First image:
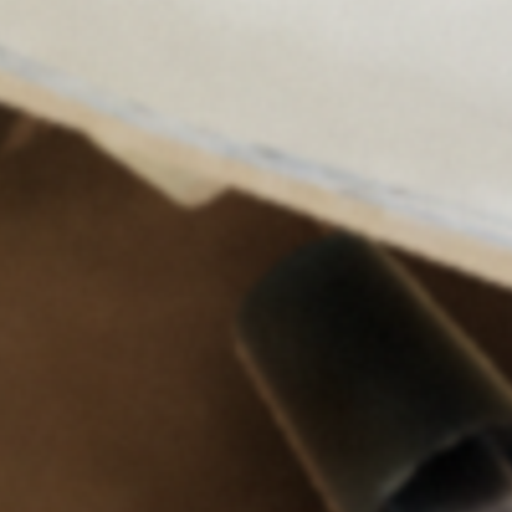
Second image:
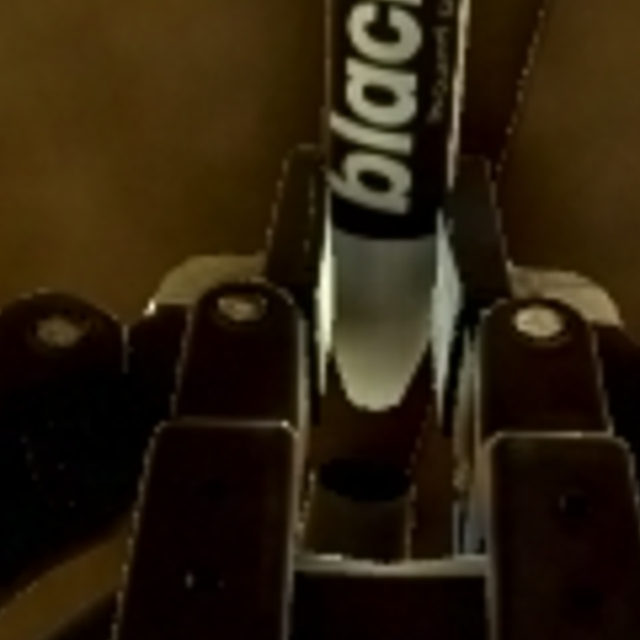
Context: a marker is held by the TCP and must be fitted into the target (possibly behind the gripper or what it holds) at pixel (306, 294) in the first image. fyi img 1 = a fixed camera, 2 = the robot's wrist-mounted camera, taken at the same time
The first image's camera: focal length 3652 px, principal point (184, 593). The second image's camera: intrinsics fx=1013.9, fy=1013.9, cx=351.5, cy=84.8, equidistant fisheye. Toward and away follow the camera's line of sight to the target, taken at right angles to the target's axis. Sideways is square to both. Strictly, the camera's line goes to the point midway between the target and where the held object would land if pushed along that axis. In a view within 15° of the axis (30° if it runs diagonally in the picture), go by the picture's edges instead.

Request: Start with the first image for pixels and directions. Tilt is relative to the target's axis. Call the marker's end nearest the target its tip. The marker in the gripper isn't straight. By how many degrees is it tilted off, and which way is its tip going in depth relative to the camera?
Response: 13°, tip away from the camera
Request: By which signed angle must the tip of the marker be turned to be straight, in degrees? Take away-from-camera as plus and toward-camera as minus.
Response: -13°
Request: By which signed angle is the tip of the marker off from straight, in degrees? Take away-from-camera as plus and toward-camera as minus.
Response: +13°
